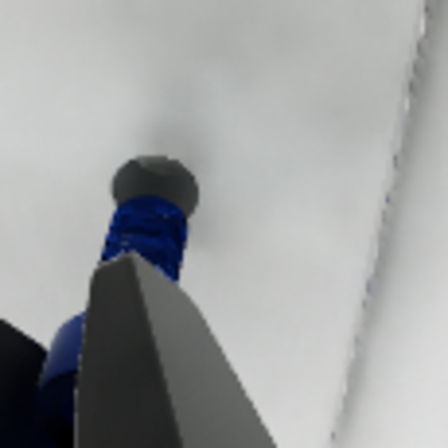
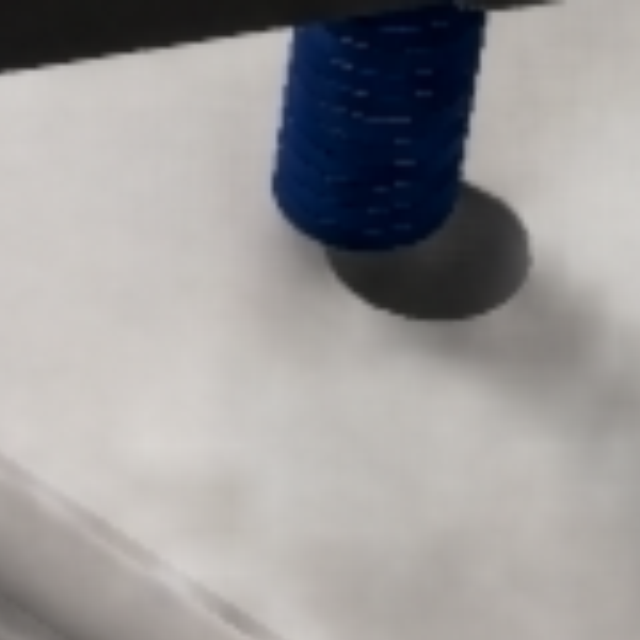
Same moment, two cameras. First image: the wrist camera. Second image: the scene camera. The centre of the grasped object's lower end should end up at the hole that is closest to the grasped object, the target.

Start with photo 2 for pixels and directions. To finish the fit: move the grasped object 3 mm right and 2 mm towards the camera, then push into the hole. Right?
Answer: Yes. It's already straight, so go ahead.
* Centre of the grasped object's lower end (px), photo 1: (150, 224)
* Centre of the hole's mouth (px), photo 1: (155, 192)
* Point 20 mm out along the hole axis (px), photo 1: (124, 322)
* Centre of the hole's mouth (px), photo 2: (428, 245)
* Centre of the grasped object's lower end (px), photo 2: (364, 192)
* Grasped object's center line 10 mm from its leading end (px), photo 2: (390, 20)
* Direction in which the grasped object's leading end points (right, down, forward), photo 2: [-0.09, 0.63, 0.77]
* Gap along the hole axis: 1 mm
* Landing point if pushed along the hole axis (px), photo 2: (363, 201)
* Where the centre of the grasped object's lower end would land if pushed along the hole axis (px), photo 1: (151, 221)
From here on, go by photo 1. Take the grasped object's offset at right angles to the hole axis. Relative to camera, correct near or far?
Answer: Near
